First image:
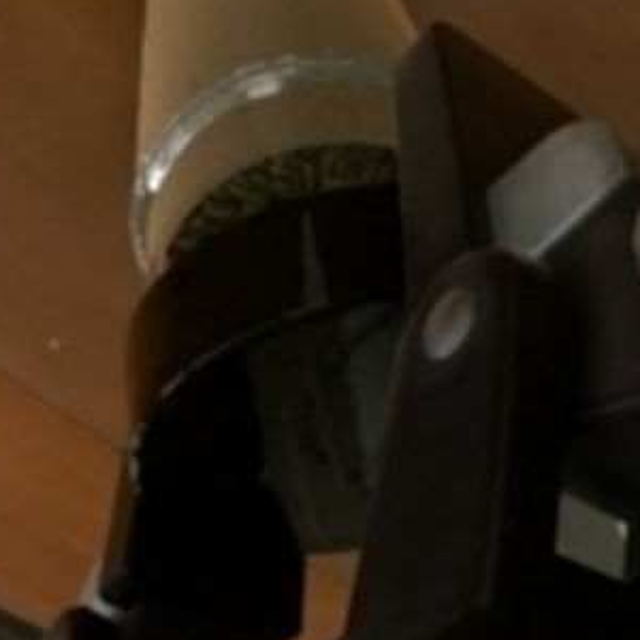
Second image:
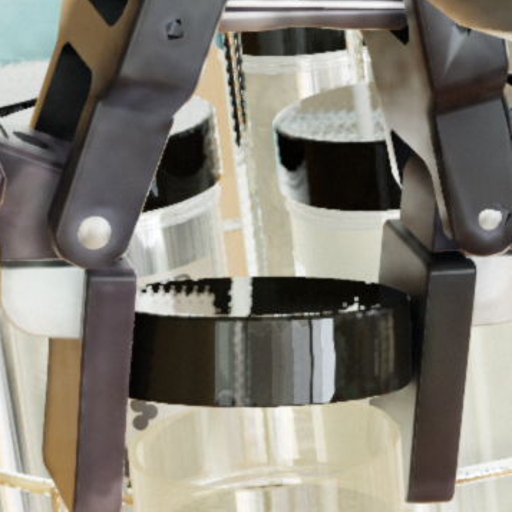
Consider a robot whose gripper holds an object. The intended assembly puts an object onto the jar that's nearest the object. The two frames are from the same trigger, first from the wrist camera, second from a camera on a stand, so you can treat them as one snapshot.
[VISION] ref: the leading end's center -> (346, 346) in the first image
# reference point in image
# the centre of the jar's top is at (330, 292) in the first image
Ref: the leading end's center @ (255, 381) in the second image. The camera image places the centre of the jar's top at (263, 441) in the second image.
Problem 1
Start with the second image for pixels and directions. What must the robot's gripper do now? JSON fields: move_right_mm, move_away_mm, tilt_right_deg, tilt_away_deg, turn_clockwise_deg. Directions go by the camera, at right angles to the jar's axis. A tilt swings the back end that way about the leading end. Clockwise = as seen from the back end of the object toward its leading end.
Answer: {"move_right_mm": 0.4, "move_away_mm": 0.0, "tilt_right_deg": -4, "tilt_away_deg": -10, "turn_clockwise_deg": 0}
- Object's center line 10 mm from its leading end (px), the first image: (366, 428)
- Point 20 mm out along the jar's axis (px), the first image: (360, 426)
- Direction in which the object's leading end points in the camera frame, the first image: [-0.15, -0.69, 0.70]
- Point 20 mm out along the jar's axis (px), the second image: (251, 310)
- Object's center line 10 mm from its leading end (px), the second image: (254, 313)
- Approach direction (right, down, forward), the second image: [0.11, 0.95, 0.28]
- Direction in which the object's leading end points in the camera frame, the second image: [0.02, 0.99, 0.12]
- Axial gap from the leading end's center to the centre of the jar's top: 9.1 mm
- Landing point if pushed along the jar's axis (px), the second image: (261, 441)
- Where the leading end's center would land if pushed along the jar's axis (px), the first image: (333, 290)
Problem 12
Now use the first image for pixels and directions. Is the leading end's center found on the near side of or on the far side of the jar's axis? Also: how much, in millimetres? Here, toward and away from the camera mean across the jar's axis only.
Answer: 0.2 mm to the near side
